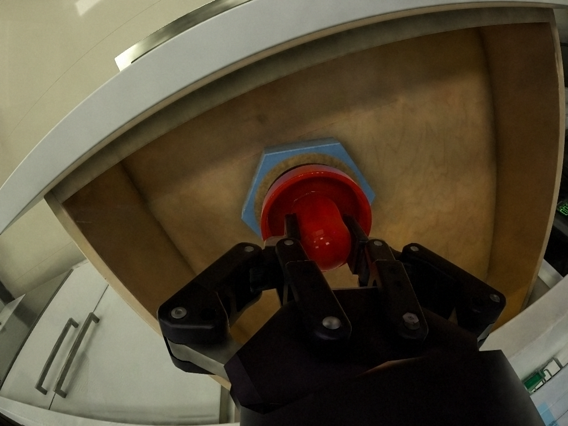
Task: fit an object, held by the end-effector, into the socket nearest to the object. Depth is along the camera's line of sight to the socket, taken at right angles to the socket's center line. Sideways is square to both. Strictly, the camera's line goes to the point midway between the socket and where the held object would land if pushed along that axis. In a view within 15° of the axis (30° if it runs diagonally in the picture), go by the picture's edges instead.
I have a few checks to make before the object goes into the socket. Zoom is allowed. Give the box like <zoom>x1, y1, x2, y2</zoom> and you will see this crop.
<zoom>180, 110, 370, 300</zoom>
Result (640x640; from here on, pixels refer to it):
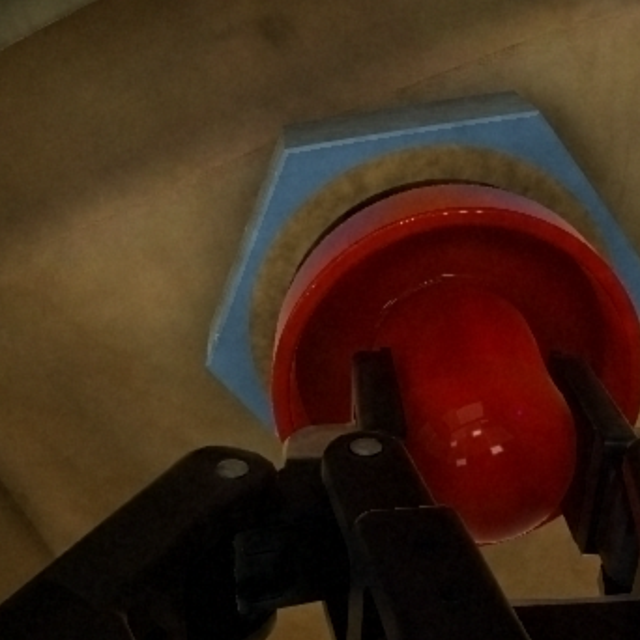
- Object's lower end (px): [450, 354]
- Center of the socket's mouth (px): [438, 327]
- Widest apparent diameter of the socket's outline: 308 px
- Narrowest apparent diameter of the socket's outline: 271 px
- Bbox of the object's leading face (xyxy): [275, 182, 618, 501]
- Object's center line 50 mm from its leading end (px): [491, 476]
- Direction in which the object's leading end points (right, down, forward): [-0.03, -0.39, 0.92]
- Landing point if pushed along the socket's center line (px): [430, 300]
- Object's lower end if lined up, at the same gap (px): [459, 383]
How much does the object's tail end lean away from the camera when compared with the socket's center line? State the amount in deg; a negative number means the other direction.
-5
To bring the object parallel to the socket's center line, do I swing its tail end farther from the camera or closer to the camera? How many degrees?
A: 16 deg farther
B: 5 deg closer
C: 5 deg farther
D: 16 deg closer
C
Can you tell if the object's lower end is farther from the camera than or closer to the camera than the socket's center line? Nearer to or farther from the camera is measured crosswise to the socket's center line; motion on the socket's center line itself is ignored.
Closer
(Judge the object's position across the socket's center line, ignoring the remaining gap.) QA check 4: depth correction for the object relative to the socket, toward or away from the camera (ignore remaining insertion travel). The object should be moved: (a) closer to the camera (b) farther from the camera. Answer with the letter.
b
